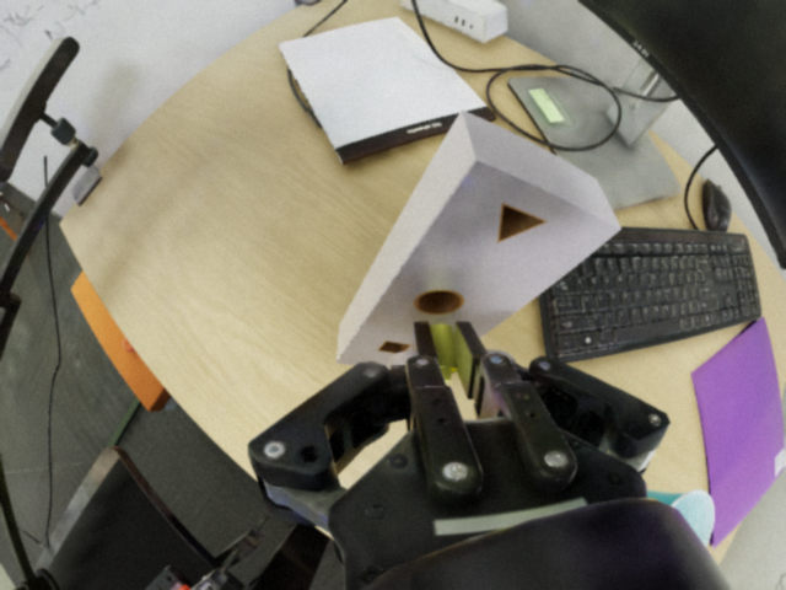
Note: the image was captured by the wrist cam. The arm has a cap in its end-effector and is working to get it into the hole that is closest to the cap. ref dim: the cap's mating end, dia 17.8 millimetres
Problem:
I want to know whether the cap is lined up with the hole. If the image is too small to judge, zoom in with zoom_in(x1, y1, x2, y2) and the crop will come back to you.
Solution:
zoom_in(390, 250, 530, 390)
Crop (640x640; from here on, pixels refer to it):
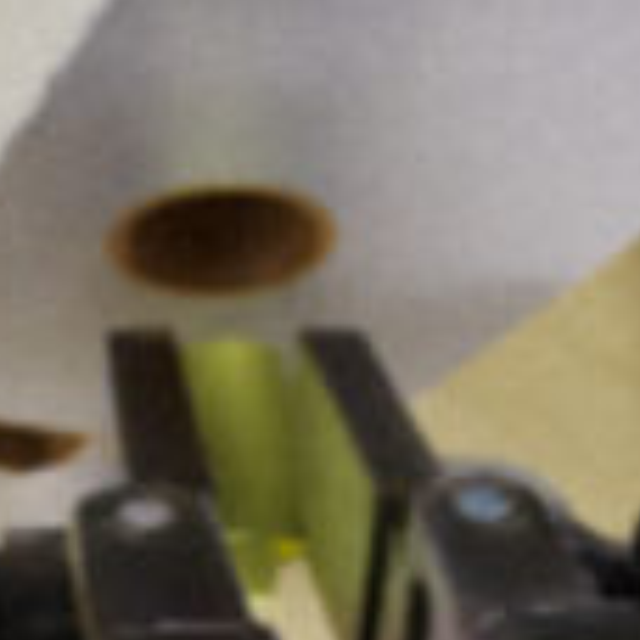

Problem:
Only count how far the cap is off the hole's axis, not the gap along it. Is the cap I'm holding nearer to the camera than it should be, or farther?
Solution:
It's farther than it should be.

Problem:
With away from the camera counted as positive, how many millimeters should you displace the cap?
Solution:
-15.1 mm

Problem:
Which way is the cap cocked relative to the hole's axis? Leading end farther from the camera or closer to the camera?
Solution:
closer

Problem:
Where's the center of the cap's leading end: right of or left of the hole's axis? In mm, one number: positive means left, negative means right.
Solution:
0.8

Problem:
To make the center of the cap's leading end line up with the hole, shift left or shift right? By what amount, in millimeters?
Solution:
right, 0.8 mm

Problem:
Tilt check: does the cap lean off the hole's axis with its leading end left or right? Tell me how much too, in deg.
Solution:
left, 1°
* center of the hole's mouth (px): (222, 244)
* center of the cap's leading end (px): (222, 363)
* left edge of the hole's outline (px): (120, 250)
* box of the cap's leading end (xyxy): [157, 339, 286, 385]
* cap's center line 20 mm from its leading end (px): (233, 534)
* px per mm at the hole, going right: 9.3
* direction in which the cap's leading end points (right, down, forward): [-0.01, -0.89, 0.45]
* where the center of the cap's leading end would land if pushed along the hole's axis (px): (218, 308)
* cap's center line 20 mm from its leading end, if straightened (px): (230, 529)
